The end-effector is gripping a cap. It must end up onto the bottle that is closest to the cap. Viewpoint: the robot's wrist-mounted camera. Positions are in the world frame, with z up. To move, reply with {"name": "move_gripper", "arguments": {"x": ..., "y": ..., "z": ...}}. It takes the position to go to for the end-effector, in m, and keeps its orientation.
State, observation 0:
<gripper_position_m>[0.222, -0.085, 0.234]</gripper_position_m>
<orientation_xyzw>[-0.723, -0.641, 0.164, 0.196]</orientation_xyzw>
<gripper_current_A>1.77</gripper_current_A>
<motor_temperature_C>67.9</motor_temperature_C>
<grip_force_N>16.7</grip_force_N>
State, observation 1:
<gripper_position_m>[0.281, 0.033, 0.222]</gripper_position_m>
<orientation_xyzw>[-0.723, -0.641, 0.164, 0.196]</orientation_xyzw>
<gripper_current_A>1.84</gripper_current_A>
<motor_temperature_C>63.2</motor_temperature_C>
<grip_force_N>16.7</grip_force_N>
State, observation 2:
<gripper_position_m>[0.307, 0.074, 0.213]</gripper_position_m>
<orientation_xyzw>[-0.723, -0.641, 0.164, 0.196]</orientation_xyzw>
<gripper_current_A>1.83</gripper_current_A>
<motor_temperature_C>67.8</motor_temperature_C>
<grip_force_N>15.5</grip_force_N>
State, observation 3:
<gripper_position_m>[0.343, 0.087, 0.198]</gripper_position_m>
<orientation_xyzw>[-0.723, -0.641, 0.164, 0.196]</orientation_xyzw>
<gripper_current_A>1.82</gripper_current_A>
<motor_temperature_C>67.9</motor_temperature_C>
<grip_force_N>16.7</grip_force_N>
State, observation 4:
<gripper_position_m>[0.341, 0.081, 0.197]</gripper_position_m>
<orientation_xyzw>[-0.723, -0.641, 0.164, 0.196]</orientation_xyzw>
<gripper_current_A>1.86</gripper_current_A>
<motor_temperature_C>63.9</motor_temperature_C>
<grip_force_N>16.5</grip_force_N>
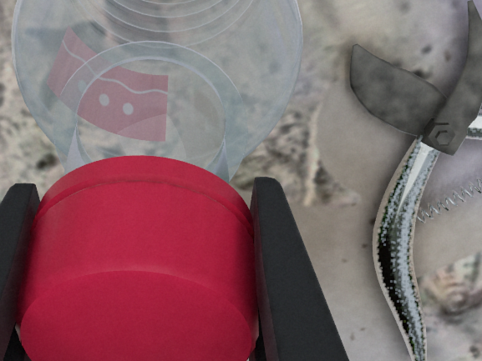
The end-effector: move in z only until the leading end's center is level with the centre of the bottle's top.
{"name": "move_gripper", "arguments": {"x": 0.341, "y": 0.081, "z": 0.190}}

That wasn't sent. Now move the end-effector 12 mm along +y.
{"name": "move_gripper", "arguments": {"x": 0.341, "y": 0.093, "z": 0.197}}

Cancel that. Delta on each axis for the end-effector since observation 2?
[0.034, 0.007, -0.016]

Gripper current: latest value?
1.86 A
